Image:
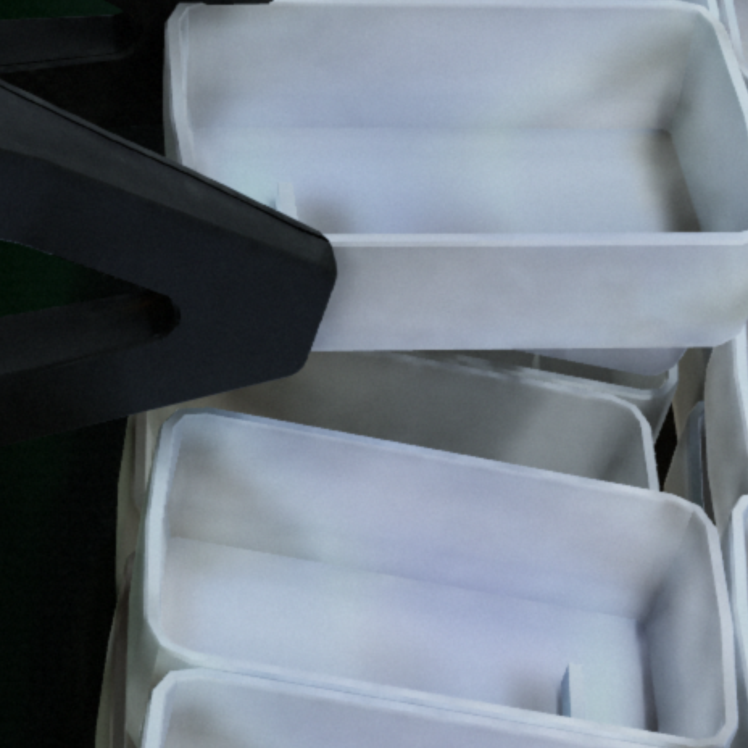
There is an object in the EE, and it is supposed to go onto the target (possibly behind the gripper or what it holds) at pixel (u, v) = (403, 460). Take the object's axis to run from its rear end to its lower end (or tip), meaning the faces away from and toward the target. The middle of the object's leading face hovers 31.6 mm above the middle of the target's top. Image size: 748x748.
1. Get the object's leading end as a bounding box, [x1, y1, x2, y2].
[172, 140, 737, 362]
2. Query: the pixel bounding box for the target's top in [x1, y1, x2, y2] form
[122, 300, 675, 626]
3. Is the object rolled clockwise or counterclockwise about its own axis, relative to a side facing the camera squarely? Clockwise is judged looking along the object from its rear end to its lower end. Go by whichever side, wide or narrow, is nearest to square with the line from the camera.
counterclockwise
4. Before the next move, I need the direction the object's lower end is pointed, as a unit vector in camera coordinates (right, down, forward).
[-0.12, 0.70, 0.70]
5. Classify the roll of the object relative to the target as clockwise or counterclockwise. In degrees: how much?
8 deg counterclockwise
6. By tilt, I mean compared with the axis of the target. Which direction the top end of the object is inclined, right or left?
It is inclined to the left.
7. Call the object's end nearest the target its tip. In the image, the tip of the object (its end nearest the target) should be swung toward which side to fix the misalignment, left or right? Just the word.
left
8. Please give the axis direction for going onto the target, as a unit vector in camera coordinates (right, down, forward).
[-0.26, 0.75, 0.61]
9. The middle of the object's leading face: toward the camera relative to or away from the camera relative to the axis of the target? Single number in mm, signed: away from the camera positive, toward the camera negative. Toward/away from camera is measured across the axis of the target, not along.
-4.2
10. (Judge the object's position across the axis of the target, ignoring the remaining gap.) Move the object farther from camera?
Yes
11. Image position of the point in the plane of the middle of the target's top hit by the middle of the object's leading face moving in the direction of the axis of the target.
x=380, y=477
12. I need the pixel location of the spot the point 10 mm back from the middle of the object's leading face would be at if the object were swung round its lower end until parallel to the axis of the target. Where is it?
x=473, y=169
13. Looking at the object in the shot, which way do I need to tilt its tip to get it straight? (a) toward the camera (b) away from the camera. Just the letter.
a
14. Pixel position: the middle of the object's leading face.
x=450, y=246
